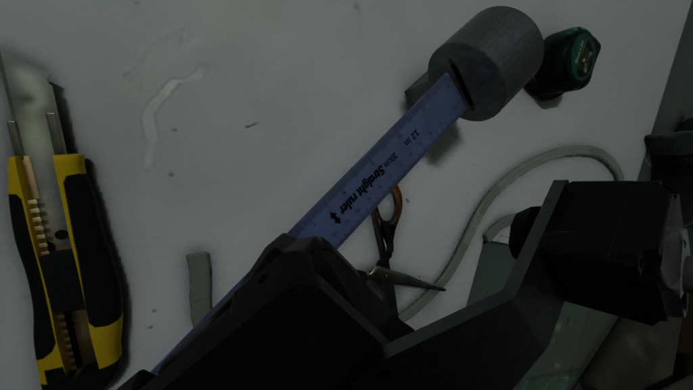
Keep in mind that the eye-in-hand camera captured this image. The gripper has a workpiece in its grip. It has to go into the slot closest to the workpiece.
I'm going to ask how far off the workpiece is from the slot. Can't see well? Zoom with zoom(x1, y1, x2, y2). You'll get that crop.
zoom(320, 30, 490, 200)
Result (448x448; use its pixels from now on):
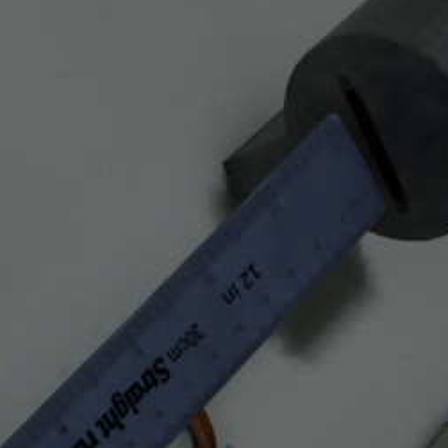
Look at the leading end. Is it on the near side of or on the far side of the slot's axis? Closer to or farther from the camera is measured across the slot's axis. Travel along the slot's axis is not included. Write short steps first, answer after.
Leading end at (362, 160), slot at (376, 147)
Gap along the axis ≈ 4.3 mm
Pushed straight in, it lands at (373, 150)
Its miss has a component of 4.5 px to the far side
Scale that way ≈ 2.92 px/mm
Offset = 4.5 / 2.92 = 1.5 mm
Final answer: far side
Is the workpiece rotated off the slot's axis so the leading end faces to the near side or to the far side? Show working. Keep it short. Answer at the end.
If it were straight, the workpiece would be seen about 49° from end-on
It's seen about 51° from end-on
Its rear end leans 51 - 49 = 2° to the far side, so its leading end points to the near side
Final answer: near side
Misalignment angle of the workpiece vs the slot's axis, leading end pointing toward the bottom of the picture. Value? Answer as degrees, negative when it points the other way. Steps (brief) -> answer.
Leading end at (362, 160)
50 mm back along its center line: (239, 289)
If it were straight, that would be at (235, 282)
The difference has a component of 8.0 px toward the bottom of the picture
At about 4.09 px/mm, that's 8.0 / 4.09 = 2.0 mm
Its rear end leans asin(2.0 / 50) = 2° that way, so its leading end points toward the top of the picture
Final answer: -2
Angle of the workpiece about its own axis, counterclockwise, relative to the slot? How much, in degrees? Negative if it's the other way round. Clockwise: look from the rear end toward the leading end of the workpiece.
1
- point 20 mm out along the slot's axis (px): (327, 194)
